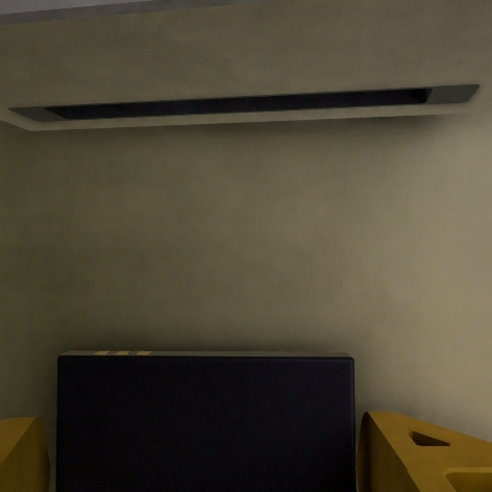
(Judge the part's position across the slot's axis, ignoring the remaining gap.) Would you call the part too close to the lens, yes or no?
No

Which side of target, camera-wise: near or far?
Far.

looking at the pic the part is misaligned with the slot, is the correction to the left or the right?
to the right

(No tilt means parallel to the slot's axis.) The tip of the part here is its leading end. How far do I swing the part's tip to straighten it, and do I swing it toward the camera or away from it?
2°, toward the camera
